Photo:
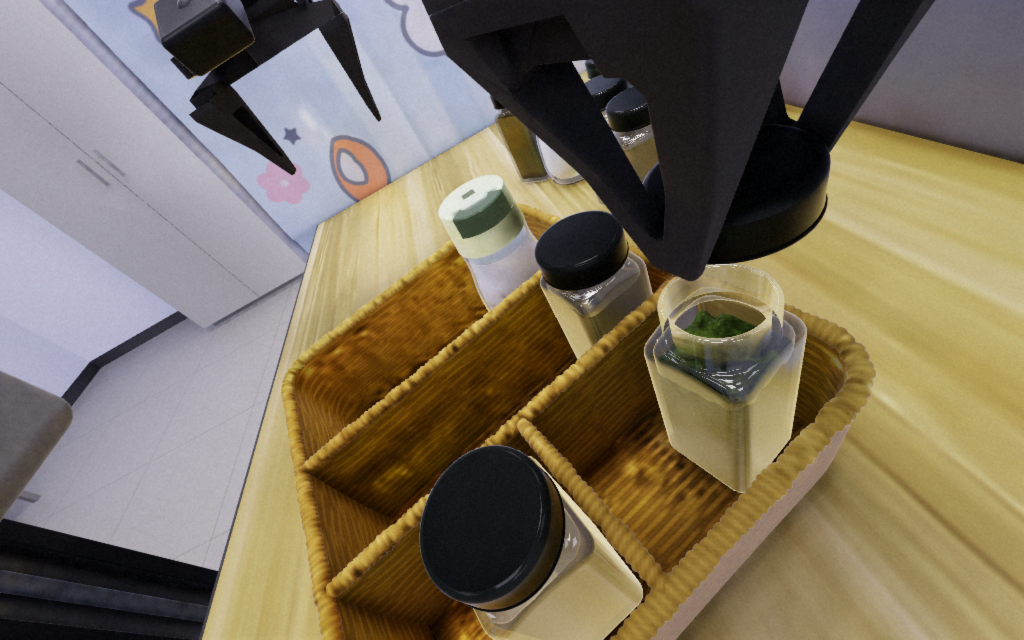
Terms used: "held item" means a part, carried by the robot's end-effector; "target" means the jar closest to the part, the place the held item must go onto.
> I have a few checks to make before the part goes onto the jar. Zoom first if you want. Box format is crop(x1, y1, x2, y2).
crop(630, 150, 910, 430)
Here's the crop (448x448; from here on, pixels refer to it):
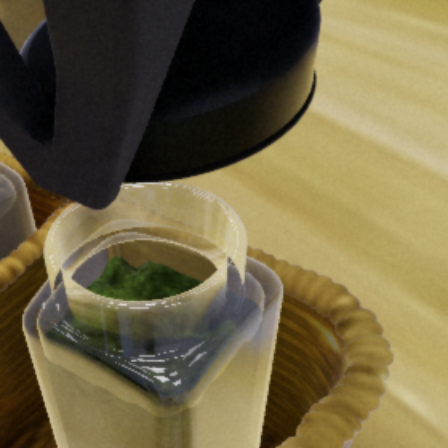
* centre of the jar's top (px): x=137, y=238
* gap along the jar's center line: 32.5 mm
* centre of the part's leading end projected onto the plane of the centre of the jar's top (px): x=162, y=226
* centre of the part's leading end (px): x=155, y=97
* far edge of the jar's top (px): x=134, y=177
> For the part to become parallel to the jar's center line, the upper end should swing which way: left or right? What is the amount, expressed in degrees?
0 degrees
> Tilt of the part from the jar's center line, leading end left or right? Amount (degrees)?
0 degrees
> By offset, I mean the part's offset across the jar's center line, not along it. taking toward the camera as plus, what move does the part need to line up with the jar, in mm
+2.9 mm
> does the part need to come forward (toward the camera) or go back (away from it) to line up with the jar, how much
forward, 2.9 mm
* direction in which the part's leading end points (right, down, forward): [0.40, 0.64, 0.65]
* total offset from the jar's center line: 5.5 mm
